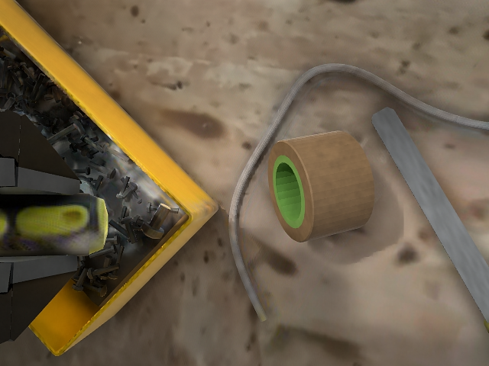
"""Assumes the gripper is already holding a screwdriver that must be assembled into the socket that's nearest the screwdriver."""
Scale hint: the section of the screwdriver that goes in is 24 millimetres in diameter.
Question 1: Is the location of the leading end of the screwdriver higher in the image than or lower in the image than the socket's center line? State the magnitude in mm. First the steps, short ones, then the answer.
Leading end at [107, 224], socket at [287, 191]
Gap along the axis ≈ 75.5 mm
Pushed straight in, it lands at [284, 187]
Its miss has a component of 5.1 px toward the top of the picture
Scale that way ≈ 2.27 px/mm
Offset = 5.1 / 2.27 = 2.2 mm
Answer: higher, 2.2 mm
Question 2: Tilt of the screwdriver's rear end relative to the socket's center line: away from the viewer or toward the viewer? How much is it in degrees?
toward, 4 deg
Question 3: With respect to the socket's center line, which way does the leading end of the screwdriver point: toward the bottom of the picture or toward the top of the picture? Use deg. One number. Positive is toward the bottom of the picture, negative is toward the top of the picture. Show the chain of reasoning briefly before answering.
Leading end at [107, 224]
30 mm back along its center line: [20, 225]
If it were straight, that would be at [23, 241]
The difference has a component of 16.2 px toward the top of the picture
At about 2.73 px/mm, that's 16.2 / 2.73 = 5.9 mm
Its rear end leans asin(5.9 / 30) = 11° that way, so its leading end points toward the bottom of the picture
Answer: +11
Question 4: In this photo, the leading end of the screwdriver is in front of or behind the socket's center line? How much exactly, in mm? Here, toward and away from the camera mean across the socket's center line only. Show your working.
Leading end at [107, 224], socket at [287, 191]
Gap along the axis ≈ 75.5 mm
Pushed straight in, it lands at [284, 187]
Its miss has a component of 2.6 px away from the viewer
Scale that way ≈ 0.87 px/mm
Offset = 2.6 / 0.87 = 3.0 mm
Answer: behind, 3.0 mm
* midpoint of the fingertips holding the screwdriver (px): [43, 225]
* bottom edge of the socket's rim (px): [294, 221]
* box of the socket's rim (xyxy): [275, 162, 301, 221]
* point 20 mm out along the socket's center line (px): [244, 200]
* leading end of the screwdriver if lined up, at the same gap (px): [108, 229]
